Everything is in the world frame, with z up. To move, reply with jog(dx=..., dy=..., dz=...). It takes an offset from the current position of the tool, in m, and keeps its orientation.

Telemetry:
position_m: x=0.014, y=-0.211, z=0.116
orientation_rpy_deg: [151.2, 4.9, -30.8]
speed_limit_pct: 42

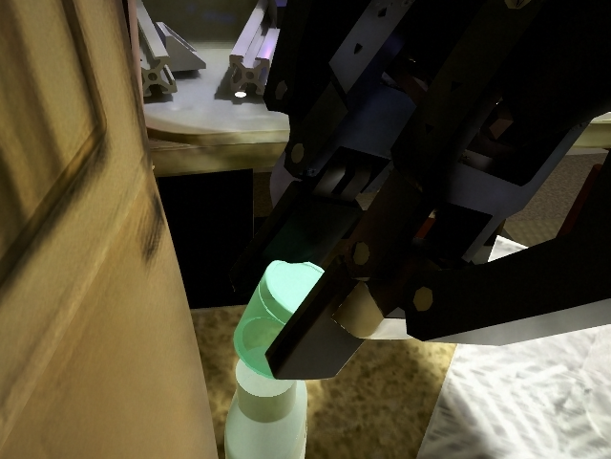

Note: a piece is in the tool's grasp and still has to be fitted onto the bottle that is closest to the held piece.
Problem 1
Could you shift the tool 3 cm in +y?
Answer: jog(dx=0.000, dy=0.030, dz=0.000)
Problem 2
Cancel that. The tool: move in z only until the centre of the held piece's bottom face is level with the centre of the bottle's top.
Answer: jog(dx=0.000, dy=0.000, dz=-0.005)
